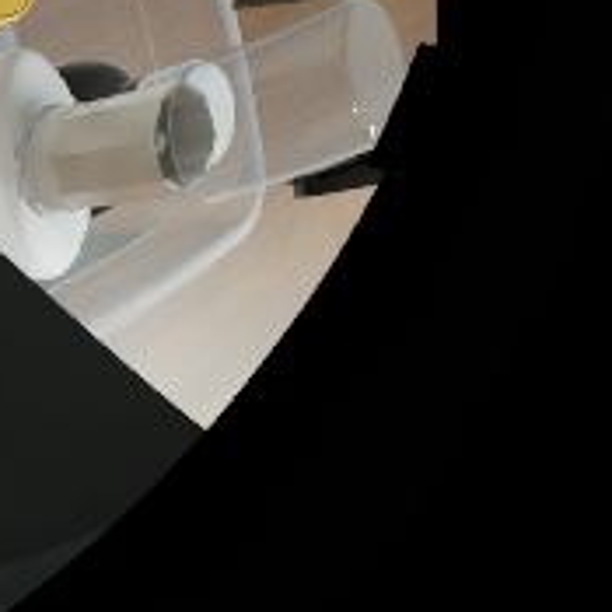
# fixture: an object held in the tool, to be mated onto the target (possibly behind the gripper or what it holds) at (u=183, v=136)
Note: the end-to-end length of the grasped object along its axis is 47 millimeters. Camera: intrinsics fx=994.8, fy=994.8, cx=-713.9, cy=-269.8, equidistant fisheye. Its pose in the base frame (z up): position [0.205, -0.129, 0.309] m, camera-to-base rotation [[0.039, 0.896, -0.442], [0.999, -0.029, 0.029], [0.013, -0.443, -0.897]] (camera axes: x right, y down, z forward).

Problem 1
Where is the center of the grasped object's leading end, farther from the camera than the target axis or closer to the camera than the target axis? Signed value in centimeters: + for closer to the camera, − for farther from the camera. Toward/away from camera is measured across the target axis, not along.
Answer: -0.24
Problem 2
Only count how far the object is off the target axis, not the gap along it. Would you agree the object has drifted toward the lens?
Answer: No
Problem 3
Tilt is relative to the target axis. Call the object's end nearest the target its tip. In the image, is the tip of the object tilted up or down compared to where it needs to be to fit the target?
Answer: down
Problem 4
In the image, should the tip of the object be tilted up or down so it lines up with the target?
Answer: up
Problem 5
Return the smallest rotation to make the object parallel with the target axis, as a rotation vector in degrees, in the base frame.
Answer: [4, 5, 0]
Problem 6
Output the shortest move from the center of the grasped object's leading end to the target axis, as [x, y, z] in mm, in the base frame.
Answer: [-0.5, -2.4, 0.0]
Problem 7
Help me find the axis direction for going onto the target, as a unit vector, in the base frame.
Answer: [0.00, 0.00, -1.00]
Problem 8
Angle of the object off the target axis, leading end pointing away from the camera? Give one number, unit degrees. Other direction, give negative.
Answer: -3.4
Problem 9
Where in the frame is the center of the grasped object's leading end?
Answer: (208, 132)
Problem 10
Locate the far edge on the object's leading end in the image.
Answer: (243, 124)
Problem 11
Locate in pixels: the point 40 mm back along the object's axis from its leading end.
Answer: (352, 76)
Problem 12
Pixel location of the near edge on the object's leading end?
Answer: (169, 140)
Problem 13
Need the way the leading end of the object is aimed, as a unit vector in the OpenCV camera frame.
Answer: [-0.08, 0.51, 0.85]
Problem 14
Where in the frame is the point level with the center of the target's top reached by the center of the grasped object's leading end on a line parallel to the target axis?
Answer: (190, 136)
